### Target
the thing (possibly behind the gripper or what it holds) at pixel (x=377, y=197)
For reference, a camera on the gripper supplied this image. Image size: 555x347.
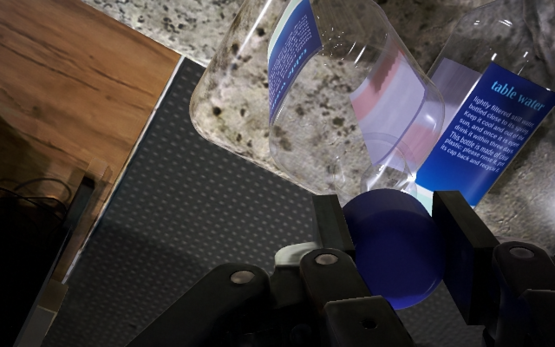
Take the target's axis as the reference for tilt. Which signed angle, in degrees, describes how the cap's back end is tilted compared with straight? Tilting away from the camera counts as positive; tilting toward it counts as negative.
-12.3°

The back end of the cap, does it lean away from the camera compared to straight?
No

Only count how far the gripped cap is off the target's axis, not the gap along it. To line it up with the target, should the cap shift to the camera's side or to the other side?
the camera's side

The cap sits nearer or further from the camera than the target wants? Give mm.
Further, 4.7 mm.

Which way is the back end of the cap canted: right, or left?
It's canted right.

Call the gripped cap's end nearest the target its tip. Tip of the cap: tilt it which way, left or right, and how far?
3.7° to the right

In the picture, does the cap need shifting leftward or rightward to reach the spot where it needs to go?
It needs shifting rightward.
